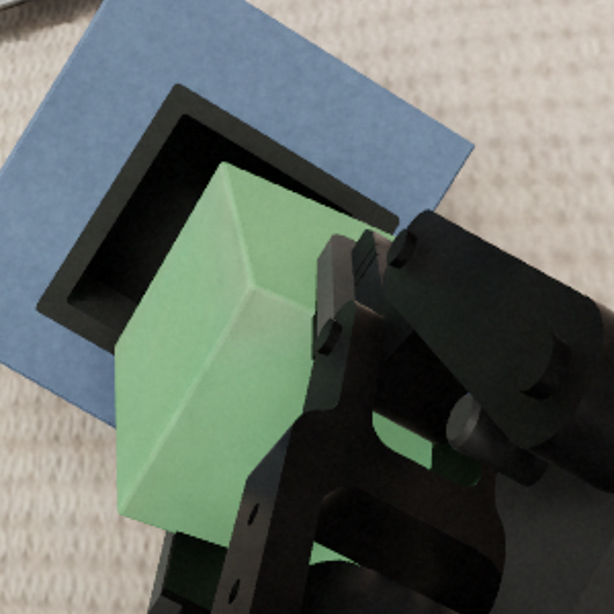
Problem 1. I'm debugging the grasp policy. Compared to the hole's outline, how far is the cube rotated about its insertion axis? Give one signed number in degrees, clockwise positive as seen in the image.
-5°

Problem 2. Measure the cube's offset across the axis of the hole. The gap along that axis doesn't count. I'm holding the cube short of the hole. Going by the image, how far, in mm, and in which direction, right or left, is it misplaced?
10 mm, right

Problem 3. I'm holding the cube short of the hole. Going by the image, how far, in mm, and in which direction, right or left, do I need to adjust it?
10 mm, left

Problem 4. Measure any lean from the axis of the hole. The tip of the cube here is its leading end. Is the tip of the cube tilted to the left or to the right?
The tip is tilted to the left.

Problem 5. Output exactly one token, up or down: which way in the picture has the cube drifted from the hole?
down

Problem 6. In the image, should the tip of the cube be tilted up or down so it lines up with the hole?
down
